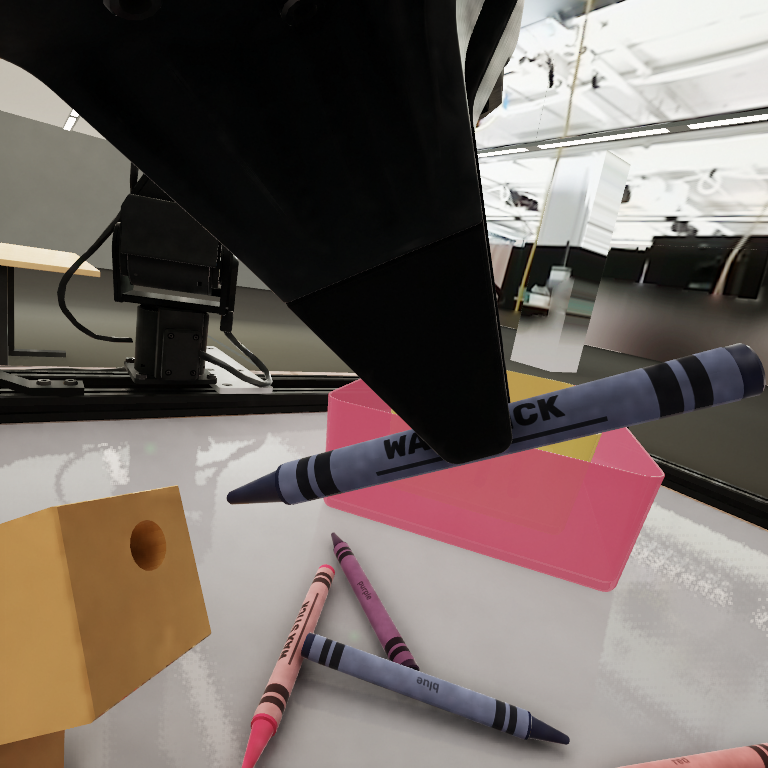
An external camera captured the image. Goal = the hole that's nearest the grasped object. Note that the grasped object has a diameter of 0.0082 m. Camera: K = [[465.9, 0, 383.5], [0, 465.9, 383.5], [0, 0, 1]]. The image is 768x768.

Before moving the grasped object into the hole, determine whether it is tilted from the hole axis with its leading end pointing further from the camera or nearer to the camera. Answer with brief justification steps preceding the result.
If it were straight, the grasped object would be seen about 59° from end-on
It's seen about 52° from end-on
Its back end leans 59 - 52 = 7° nearer to the camera, so its leading end points further from the camera
=> further

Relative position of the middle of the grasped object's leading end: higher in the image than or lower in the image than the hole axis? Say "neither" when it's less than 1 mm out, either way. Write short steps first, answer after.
Leading end at [229, 498], hole at [148, 544]
Gap along the axis ≈ 19.0 mm
Pushed straight in, it lands at [149, 523]
Its miss has a component of 20.3 px toward the top of the picture
Scale that way ≈ 4.89 px/mm
Offset = 20.3 / 4.89 = 4.2 mm
=> higher

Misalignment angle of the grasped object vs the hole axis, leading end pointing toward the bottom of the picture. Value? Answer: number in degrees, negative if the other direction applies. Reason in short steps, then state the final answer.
Leading end at [229, 498]
50 mm back along its center line: [467, 439]
If it were straight, that would be at [465, 424]
The difference has a component of 15.1 px toward the bottom of the picture
At about 5.64 px/mm, that's 15.1 / 5.64 = 2.7 mm
Its back end leans asin(2.7 / 50) = 3° that way, so its leading end points toward the top of the picture
=> -3

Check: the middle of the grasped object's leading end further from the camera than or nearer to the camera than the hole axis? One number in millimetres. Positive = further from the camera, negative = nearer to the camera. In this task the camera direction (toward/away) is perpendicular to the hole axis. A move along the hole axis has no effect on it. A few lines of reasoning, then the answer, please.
Leading end at [229, 498], hole at [148, 544]
Gap along the axis ≈ 19.0 mm
Pushed straight in, it lands at [149, 523]
Its miss has a component of 5.4 px further from the camera
Scale that way ≈ 3.5 px/mm
Offset = 5.4 / 3.5 = 1.5 mm
=> 1.5
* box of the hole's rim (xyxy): [130, 519, 166, 570]
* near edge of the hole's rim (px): [130, 551]
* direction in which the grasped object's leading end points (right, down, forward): [-0.92, 0.28, 0.29]
